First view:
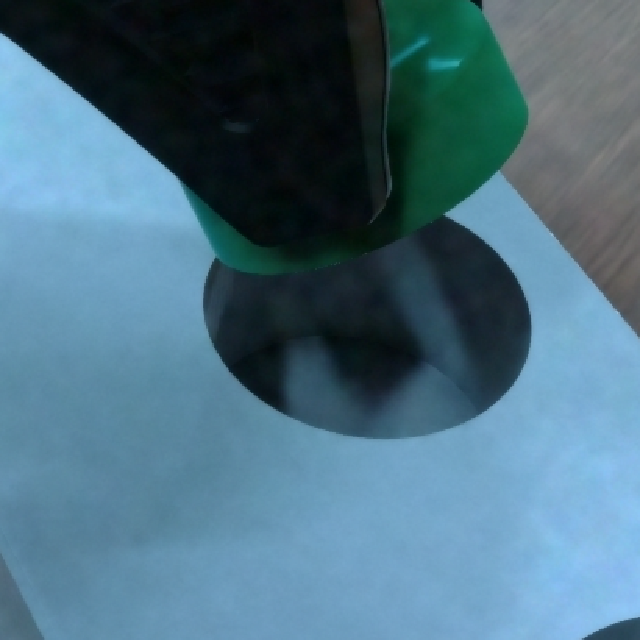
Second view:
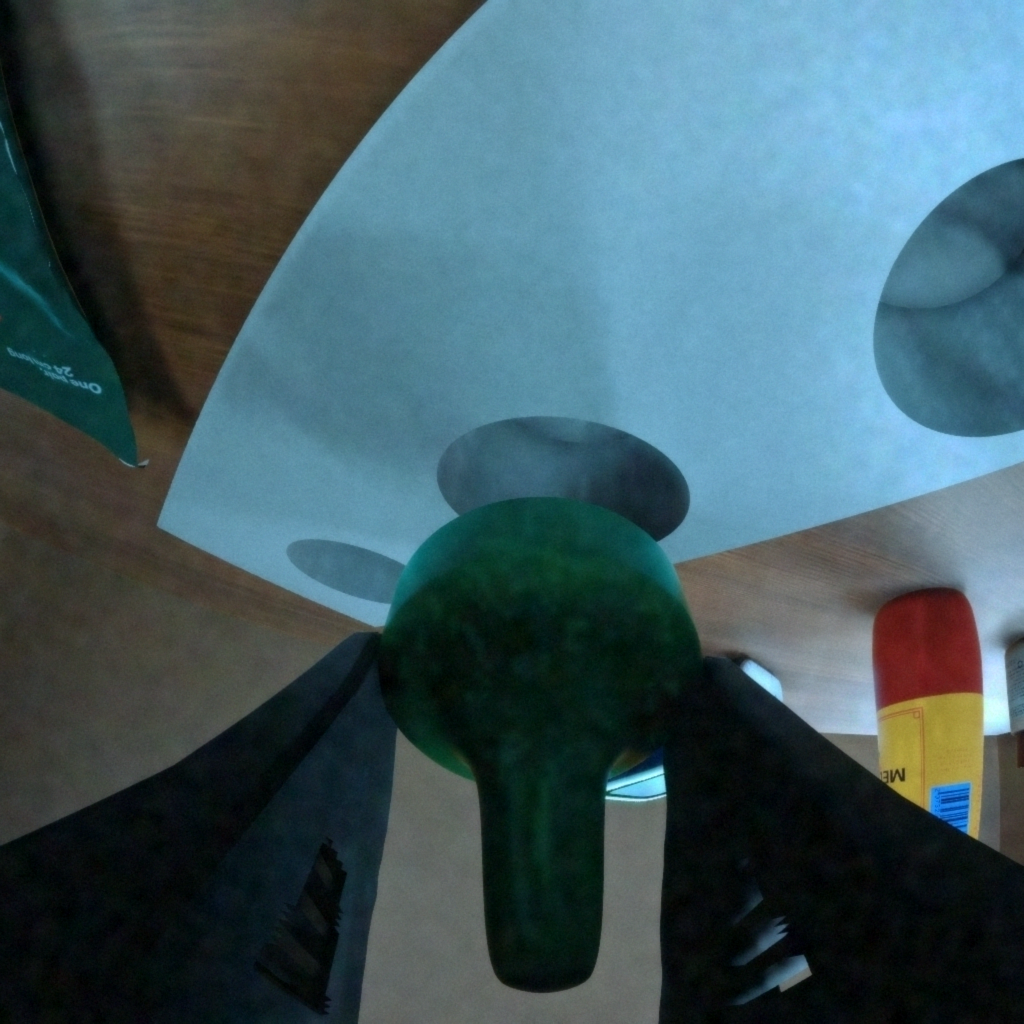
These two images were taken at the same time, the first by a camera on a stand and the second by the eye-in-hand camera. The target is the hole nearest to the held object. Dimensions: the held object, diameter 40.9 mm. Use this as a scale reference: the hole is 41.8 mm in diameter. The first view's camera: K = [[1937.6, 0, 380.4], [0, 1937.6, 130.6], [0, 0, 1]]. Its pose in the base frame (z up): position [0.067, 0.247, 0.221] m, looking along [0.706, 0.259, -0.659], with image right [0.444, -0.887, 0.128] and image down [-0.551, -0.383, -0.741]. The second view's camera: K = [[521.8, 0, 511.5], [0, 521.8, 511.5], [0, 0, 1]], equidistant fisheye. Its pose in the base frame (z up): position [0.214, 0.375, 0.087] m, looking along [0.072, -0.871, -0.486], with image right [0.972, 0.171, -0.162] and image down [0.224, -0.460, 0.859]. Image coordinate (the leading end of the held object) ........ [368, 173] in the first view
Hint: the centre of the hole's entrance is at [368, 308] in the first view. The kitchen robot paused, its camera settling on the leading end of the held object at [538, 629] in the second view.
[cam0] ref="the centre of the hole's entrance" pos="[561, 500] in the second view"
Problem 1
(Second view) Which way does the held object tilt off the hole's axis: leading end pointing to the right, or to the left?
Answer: Left
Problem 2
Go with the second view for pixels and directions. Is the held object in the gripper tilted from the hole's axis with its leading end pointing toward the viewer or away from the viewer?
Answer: Away
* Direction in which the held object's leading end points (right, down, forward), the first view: [0.40, 0.83, 0.39]
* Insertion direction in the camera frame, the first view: [-0.13, 0.74, 0.66]
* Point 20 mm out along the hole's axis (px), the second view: [545, 615]
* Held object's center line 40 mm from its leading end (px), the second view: [541, 909]
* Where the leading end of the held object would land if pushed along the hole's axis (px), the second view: [559, 490]
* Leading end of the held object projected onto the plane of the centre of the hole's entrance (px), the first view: [345, 305]
